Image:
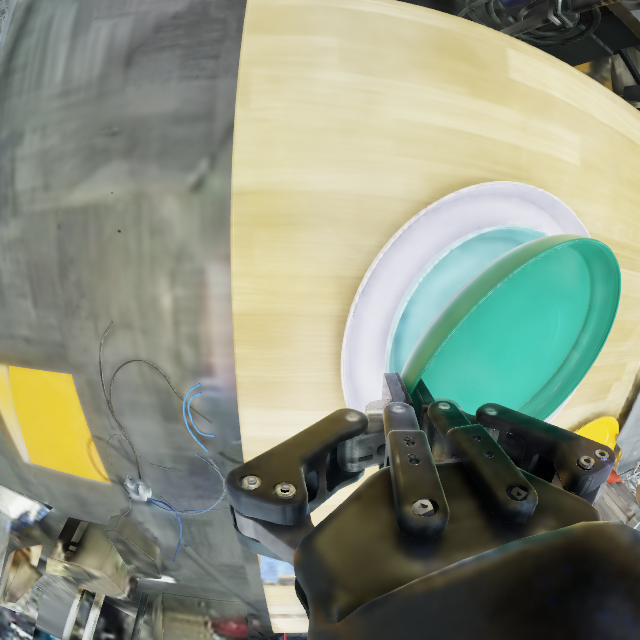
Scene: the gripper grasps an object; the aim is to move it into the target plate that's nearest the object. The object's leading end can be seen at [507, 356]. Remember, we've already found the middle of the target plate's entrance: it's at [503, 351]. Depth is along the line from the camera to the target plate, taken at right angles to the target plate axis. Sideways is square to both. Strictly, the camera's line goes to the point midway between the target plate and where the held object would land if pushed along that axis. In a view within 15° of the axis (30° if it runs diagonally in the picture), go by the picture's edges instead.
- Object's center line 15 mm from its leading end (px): [521, 371]
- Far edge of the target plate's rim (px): [554, 394]
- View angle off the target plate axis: 44.4°
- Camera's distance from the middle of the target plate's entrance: 25.8 cm
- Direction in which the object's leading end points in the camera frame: [-0.24, -0.56, 0.79]
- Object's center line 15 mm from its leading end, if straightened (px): [520, 366]
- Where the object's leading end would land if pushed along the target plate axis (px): [488, 340]
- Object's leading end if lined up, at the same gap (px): [522, 367]
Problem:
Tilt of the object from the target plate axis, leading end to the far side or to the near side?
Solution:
Near side
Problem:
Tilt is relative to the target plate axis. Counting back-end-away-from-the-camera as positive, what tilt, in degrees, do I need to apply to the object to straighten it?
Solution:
-15.9 degrees
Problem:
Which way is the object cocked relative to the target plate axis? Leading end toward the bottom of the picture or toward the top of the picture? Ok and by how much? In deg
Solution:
7.0° up
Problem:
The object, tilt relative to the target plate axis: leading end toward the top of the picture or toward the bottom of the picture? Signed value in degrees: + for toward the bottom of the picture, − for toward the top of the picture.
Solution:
-7.0
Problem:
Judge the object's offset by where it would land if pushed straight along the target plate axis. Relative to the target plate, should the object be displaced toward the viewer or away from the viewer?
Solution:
Away from the viewer
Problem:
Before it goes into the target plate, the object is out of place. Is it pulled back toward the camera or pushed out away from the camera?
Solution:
Pulled back
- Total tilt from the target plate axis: 17.3°
